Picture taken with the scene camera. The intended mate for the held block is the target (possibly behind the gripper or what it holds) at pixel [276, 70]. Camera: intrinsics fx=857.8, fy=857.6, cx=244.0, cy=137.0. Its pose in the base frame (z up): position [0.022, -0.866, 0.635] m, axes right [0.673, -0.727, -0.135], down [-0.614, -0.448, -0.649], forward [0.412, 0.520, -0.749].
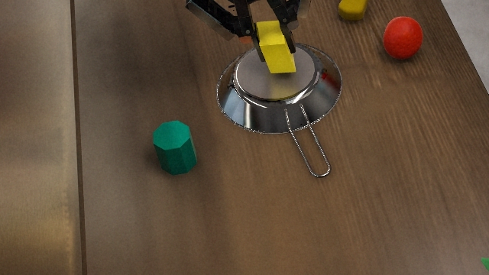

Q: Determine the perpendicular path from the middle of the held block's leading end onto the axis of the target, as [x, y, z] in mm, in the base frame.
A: [-6.8, 2.9, 0.0]
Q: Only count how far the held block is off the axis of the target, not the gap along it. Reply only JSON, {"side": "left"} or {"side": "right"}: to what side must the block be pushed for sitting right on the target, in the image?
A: {"side": "left"}
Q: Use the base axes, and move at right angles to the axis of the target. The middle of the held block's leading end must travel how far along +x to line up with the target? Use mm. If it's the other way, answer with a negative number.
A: -7
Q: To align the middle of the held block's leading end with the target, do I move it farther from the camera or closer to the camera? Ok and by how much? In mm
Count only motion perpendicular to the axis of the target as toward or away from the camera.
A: closer, 2 mm
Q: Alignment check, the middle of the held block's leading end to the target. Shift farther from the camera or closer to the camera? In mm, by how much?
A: closer, 2 mm
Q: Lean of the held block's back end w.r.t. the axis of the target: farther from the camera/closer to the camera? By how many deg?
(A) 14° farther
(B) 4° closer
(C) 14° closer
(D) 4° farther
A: D
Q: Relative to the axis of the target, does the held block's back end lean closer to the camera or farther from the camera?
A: farther
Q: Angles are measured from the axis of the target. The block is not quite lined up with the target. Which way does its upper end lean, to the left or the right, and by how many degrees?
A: To the left, 10°
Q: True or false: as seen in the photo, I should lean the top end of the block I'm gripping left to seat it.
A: False
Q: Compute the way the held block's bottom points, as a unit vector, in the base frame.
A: [0.08, -0.17, -0.98]
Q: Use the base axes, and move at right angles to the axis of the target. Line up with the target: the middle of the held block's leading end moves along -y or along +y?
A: +y
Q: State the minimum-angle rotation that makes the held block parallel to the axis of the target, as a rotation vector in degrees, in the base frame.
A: [10, 5, 0]
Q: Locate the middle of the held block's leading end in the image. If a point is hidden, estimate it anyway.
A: [281, 61]
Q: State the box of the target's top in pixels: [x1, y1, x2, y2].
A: [233, 40, 319, 102]
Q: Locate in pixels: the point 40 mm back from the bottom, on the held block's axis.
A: [270, 32]
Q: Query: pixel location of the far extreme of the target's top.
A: [272, 41]
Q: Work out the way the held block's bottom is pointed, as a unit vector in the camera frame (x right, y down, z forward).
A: [0.31, 0.66, 0.68]
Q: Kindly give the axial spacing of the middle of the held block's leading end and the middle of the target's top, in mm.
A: 10 mm
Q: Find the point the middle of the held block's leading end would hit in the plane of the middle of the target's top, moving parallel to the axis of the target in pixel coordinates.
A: [282, 67]
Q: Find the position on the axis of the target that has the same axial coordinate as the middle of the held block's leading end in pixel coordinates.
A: [275, 63]
